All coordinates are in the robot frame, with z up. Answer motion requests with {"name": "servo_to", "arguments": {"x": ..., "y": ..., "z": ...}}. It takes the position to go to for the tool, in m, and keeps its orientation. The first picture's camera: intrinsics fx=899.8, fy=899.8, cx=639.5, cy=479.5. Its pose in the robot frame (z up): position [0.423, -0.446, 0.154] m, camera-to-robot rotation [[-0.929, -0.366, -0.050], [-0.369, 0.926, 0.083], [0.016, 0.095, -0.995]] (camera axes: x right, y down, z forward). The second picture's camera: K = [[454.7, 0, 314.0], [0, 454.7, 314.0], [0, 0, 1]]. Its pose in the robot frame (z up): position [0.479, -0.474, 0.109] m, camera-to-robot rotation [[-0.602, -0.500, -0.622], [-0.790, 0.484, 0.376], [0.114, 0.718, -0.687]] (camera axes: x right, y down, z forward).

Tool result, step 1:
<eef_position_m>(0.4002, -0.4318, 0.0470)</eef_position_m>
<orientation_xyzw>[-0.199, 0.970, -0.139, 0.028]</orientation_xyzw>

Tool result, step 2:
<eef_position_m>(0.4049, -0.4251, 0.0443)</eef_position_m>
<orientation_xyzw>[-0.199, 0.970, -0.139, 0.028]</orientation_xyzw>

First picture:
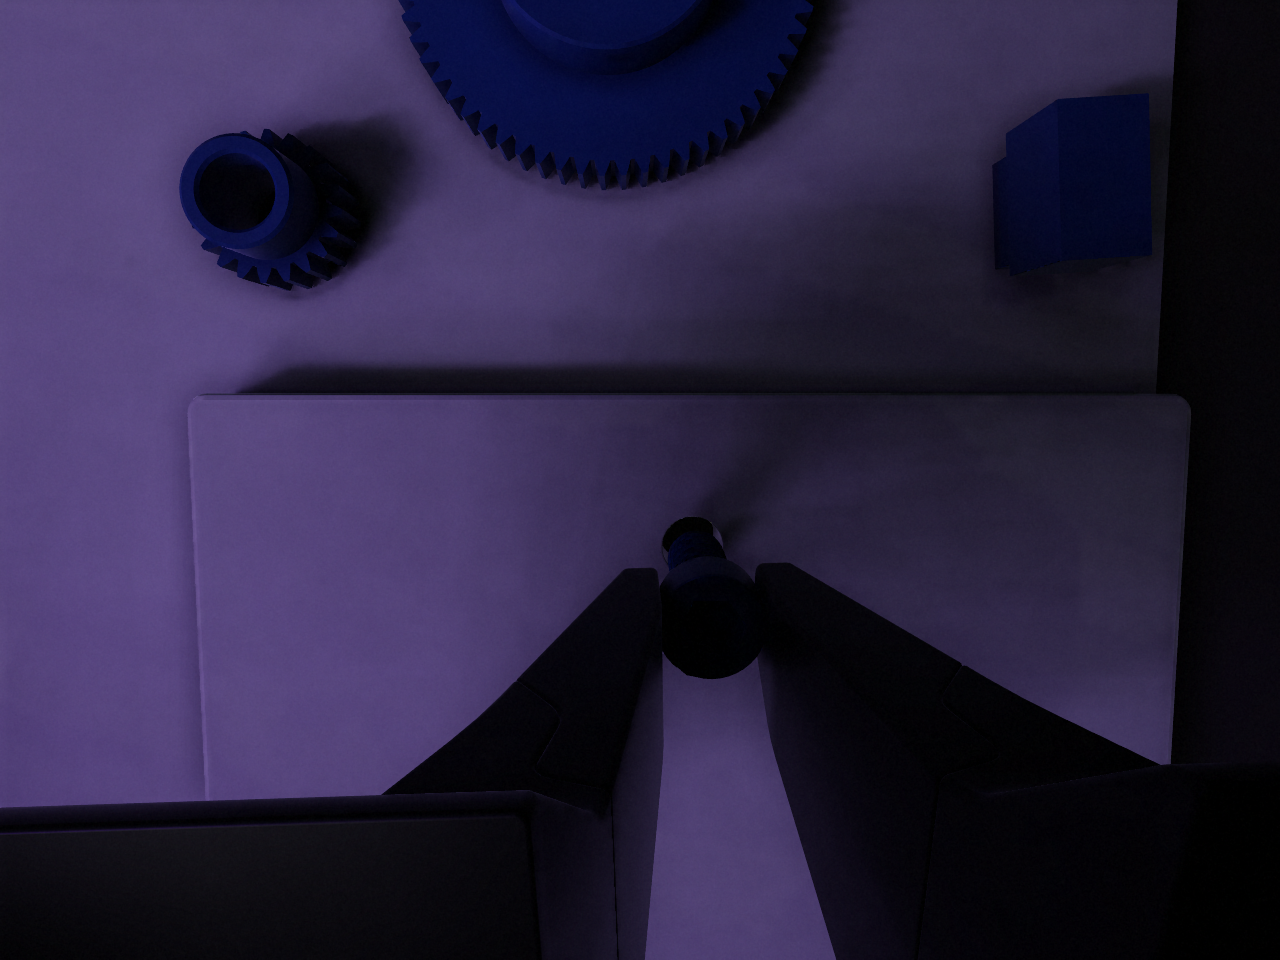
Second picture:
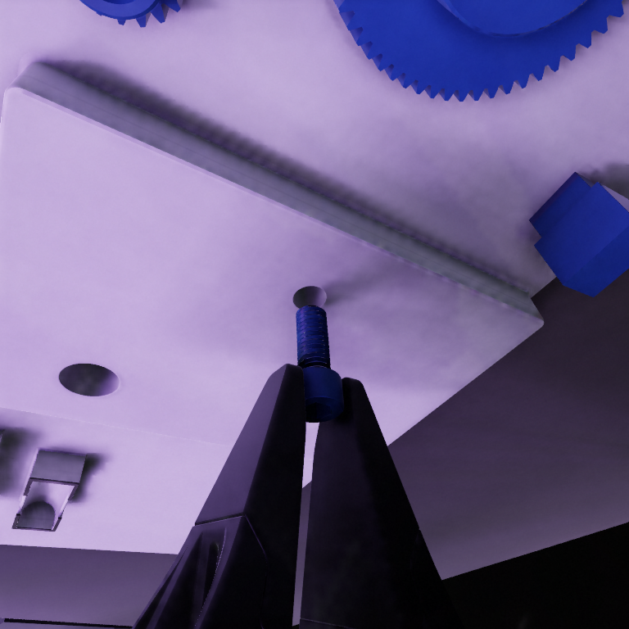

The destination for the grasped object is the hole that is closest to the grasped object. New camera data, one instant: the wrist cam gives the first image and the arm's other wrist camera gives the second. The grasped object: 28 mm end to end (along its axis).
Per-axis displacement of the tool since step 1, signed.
(0.0047, 0.0067, -0.0027)

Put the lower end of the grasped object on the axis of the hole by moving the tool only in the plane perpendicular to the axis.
{"name": "servo_to", "arguments": {"x": 0.4051, "y": -0.4256, "z": 0.0443}}
